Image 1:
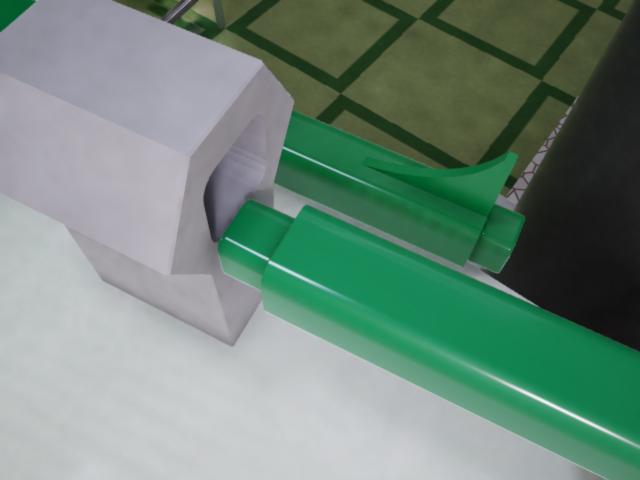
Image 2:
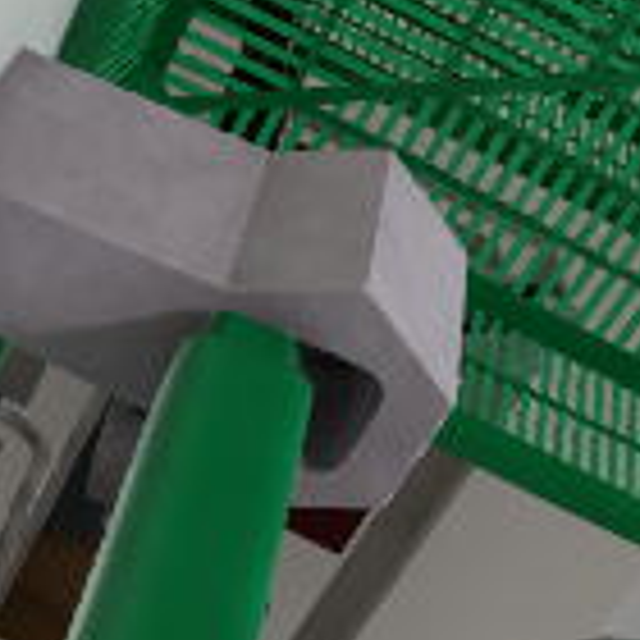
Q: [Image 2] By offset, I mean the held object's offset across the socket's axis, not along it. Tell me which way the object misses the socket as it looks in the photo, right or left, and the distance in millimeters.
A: Left, 11 millimeters

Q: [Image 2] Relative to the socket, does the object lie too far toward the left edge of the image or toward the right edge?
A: It lies too far toward the left edge.

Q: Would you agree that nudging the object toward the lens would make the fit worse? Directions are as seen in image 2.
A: Yes
